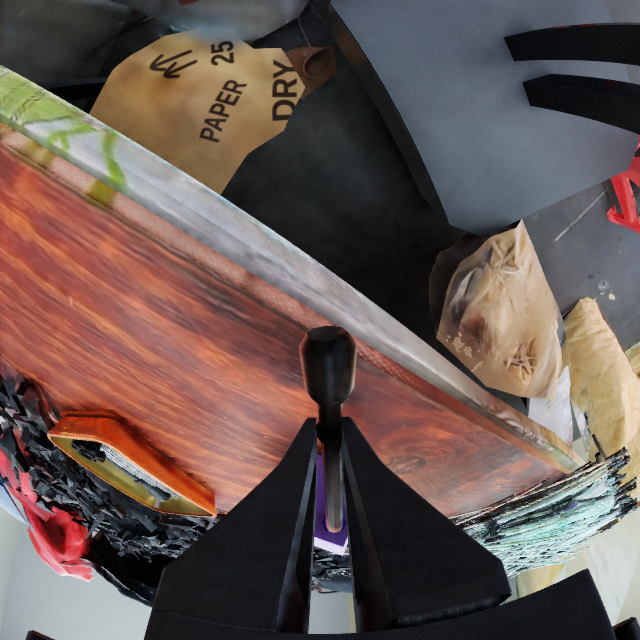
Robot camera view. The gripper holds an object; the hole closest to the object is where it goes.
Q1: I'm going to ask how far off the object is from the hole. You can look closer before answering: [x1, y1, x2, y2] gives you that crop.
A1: [270, 460, 370, 560]
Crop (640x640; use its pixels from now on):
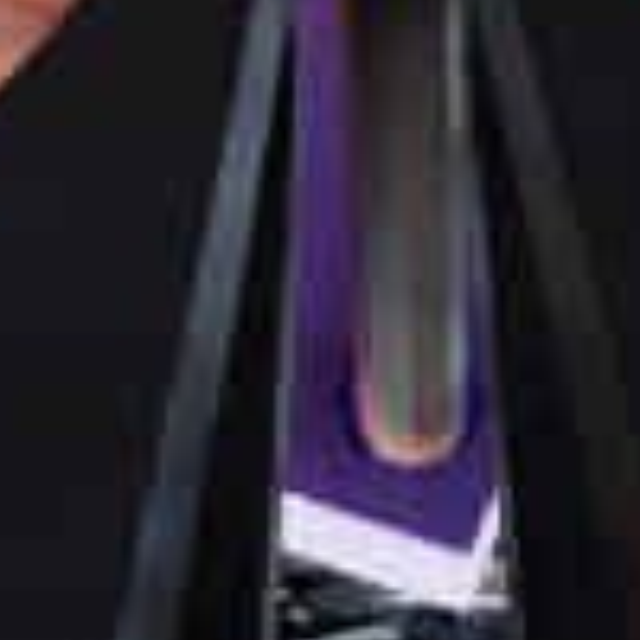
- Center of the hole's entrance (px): (410, 402)
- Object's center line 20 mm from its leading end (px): (408, 282)
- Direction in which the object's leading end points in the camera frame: [0.05, 0.94, 0.34]

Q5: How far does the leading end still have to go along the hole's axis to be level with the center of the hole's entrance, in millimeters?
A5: Can't tell exactly when looking along the axis: probably 0 to 16 mm. A look from the side would settle it.
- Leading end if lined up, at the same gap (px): (409, 393)
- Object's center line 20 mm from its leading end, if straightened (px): (408, 368)
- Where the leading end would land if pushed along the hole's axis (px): (413, 437)

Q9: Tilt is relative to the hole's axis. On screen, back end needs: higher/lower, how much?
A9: Lower, 20°

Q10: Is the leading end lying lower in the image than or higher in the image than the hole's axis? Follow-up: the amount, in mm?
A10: 2.9 mm lower

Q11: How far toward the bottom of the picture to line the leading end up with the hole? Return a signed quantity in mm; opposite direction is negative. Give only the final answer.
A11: -2.9
